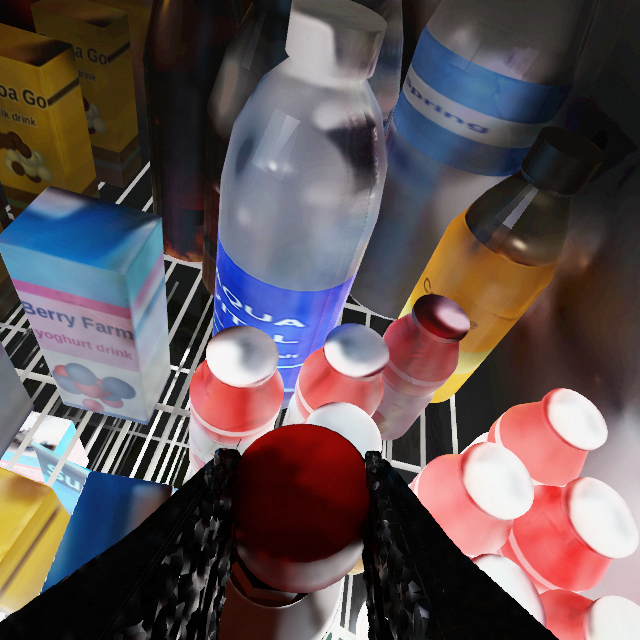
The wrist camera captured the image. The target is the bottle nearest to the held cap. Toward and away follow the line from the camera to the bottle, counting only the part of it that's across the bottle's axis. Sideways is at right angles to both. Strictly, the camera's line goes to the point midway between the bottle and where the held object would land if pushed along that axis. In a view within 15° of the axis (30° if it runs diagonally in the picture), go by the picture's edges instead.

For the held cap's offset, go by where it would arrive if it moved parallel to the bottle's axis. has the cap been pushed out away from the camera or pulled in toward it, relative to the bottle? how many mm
pushed out away from the camera, 4 mm
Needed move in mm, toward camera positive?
4 mm
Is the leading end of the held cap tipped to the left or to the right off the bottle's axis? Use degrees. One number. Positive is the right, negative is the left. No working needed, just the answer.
12
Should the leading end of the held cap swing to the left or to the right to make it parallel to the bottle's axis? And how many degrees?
left, 12°
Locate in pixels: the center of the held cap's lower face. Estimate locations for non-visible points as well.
(301, 515)
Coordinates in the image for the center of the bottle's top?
(282, 531)
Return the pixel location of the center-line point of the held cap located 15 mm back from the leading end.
(301, 485)
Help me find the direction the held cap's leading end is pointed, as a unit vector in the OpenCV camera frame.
[-0.03, 0.71, 0.71]
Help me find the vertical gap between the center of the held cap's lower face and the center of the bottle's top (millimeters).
5 mm
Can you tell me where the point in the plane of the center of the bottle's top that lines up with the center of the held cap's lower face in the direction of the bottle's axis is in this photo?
(297, 522)
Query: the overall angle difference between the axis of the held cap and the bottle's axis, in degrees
12°
